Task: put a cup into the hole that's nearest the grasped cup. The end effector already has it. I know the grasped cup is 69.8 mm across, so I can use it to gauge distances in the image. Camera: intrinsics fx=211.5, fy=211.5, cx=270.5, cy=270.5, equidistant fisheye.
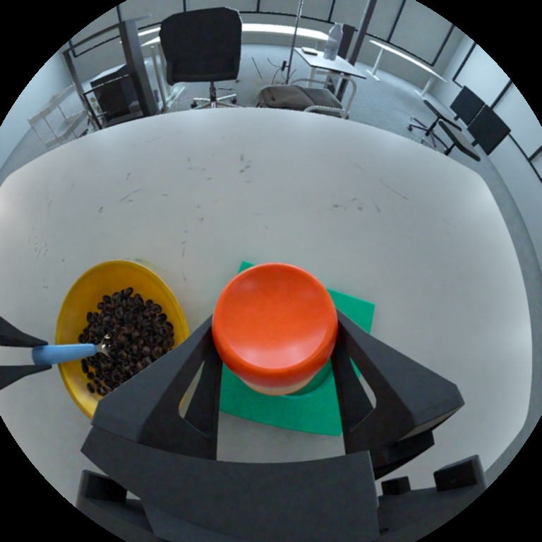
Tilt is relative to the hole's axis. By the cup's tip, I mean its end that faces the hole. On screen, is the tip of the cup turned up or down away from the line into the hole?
down
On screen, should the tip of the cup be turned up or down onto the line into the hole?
up
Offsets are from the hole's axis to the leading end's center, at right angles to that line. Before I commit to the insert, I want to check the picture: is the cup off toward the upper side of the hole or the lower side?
It's off toward the upper side in the picture.
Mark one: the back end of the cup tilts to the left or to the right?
left
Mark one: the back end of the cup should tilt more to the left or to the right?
right
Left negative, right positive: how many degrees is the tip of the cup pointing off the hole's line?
7.3°
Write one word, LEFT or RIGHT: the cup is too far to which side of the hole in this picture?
LEFT
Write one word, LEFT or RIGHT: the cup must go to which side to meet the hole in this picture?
RIGHT
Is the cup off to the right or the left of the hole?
It's off to the left.
